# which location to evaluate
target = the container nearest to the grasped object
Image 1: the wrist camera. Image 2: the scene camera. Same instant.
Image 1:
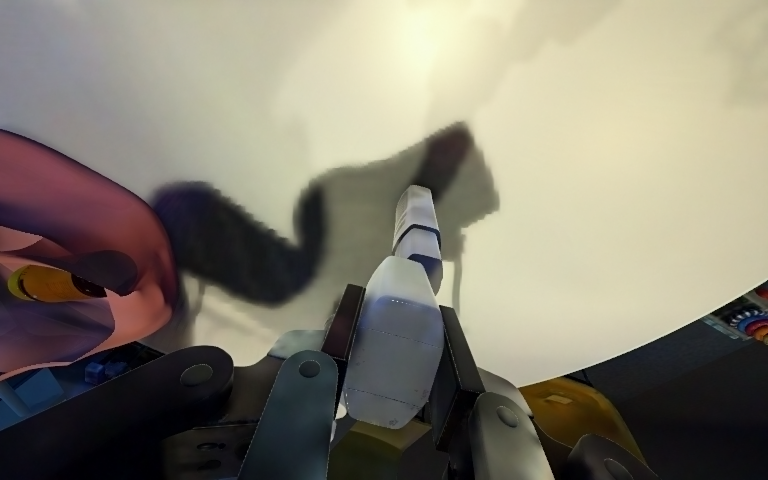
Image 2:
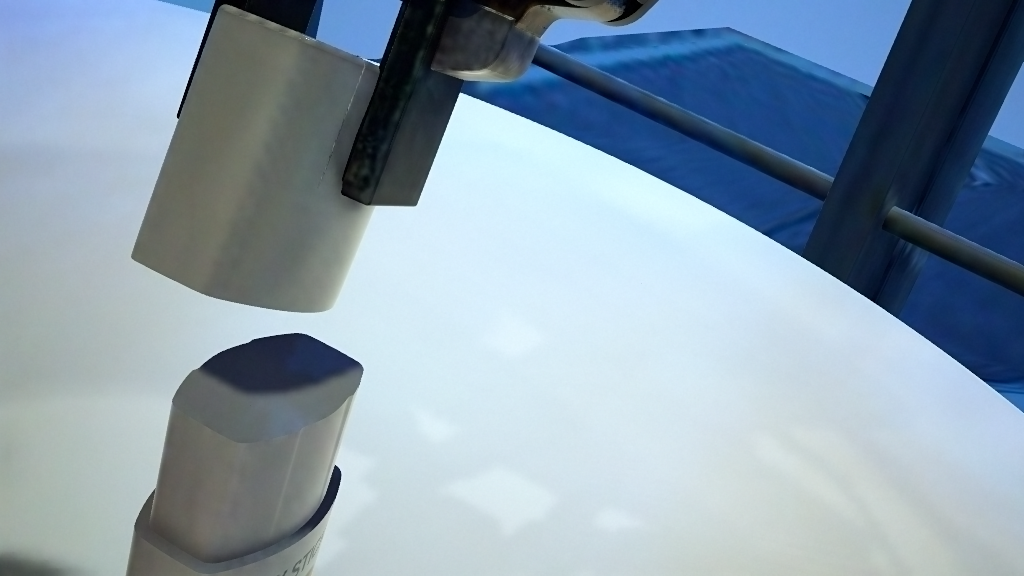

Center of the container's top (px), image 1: (416, 285)
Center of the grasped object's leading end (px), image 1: (393, 302)
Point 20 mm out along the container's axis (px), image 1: (417, 314)
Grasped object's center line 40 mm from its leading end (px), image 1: (391, 358)
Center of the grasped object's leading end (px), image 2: (241, 280)
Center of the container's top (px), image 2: (275, 382)
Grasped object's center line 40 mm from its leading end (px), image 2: (321, 73)
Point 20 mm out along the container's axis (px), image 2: (298, 289)
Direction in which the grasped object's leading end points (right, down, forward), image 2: [-0.38, 0.92, 0.10]
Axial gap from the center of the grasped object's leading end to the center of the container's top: 15.9 mm
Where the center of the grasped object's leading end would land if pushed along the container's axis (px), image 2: (224, 354)
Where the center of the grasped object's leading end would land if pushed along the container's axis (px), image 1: (395, 280)
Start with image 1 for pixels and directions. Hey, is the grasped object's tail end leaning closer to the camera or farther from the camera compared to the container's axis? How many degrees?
Closer, 19°
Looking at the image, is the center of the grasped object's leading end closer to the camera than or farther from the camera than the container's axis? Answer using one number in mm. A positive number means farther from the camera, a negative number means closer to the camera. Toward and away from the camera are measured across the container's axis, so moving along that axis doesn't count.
-3.0
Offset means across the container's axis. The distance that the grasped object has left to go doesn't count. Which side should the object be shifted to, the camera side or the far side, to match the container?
The far side, 3.0 mm.
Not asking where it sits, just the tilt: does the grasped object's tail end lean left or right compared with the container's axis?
Right
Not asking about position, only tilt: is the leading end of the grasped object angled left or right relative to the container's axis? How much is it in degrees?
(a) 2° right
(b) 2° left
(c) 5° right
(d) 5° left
b
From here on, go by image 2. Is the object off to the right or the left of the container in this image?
The left
